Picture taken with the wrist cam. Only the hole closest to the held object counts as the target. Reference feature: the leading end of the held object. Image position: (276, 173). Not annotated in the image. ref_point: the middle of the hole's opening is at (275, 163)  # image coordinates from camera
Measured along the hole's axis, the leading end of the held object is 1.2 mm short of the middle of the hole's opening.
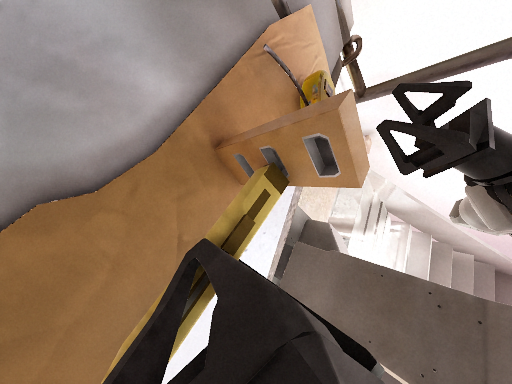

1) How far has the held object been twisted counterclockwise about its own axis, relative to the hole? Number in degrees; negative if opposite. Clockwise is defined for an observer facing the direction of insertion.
+11
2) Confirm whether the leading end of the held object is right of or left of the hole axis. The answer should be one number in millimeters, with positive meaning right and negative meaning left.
+6.3
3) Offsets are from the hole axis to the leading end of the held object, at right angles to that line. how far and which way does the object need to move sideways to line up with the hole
6.3 mm left
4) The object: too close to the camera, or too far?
Too far
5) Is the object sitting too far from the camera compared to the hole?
Yes
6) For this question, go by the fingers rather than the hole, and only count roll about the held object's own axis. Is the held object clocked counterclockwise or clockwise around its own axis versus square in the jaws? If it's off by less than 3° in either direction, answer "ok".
Counterclockwise
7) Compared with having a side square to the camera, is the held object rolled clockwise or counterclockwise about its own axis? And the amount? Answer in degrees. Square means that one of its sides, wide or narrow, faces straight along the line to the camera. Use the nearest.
24° clockwise
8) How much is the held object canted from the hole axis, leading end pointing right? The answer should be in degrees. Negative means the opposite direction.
-1
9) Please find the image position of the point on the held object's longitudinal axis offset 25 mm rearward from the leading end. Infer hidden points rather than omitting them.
(260, 195)
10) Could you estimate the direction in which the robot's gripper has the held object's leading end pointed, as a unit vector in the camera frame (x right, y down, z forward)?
[0.54, -0.72, 0.43]
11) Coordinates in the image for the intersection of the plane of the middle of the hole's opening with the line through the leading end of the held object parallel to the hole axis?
(277, 172)
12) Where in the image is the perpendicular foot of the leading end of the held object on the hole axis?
(274, 164)
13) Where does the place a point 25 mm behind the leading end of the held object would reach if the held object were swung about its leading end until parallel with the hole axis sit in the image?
(260, 195)
